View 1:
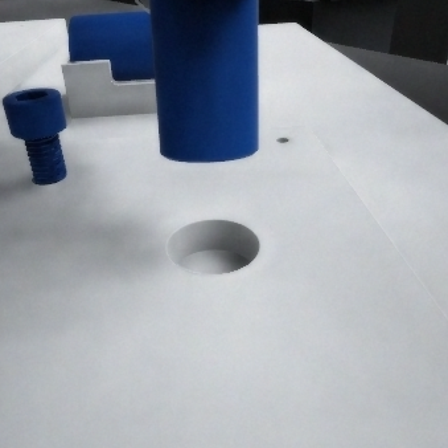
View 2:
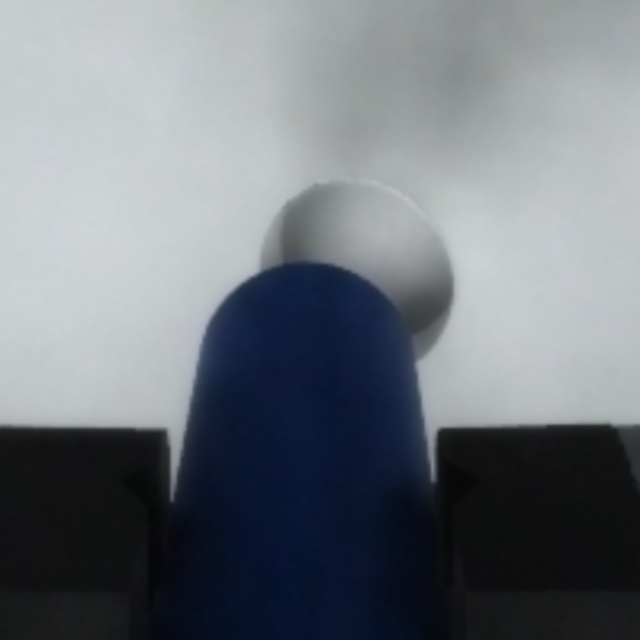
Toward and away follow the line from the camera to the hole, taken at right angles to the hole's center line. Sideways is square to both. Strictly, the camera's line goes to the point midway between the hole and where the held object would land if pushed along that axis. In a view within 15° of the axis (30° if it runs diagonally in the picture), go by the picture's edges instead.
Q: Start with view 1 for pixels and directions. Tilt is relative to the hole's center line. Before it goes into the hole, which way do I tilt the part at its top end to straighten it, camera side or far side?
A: Camera side

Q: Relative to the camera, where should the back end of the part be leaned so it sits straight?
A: Toward the camera
